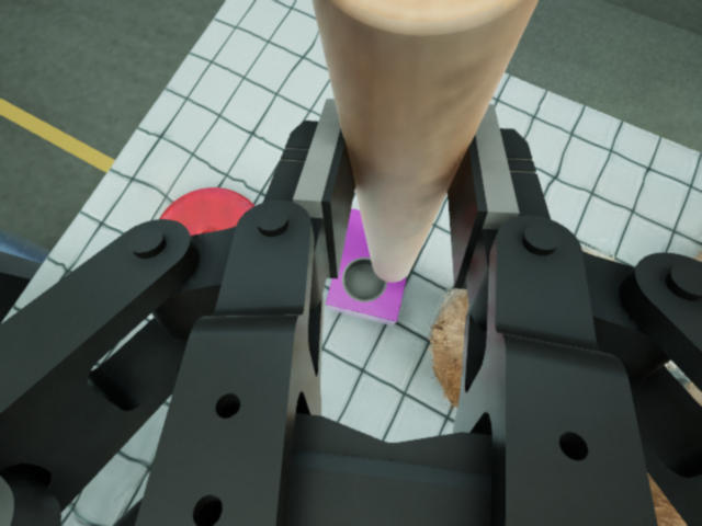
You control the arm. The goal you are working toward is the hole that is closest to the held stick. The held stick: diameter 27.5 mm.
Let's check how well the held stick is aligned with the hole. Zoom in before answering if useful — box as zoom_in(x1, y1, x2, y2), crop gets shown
zoom_in(300, 210, 460, 370)
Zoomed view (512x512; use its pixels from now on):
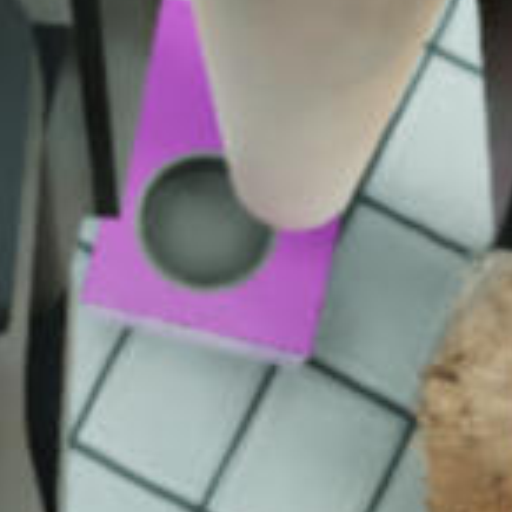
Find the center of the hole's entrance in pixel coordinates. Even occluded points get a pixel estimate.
(206, 220)
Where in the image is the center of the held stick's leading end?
(294, 167)
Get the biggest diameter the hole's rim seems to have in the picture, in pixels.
134
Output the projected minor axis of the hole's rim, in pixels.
129
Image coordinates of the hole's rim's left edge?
(139, 220)
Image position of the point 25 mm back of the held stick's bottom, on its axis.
(296, 148)
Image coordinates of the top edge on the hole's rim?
(206, 156)
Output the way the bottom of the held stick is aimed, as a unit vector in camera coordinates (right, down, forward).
[0.09, 0.15, 0.98]
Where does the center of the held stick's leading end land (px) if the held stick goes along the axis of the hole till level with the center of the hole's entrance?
(283, 192)
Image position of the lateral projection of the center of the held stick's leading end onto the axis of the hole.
(210, 198)
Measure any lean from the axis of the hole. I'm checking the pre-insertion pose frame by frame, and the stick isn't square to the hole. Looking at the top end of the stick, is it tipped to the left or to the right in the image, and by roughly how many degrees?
To the left, about 5°
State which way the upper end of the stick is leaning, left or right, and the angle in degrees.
Left, 5 degrees
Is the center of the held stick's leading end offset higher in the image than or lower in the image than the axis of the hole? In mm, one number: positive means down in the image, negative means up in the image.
-6.9
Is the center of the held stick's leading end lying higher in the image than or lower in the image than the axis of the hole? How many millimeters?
6.9 mm higher
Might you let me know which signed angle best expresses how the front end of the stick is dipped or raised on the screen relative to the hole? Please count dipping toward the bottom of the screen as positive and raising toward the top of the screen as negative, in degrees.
-4°
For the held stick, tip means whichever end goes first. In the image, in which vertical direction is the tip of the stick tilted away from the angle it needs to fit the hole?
Up
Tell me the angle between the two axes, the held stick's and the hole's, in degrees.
7
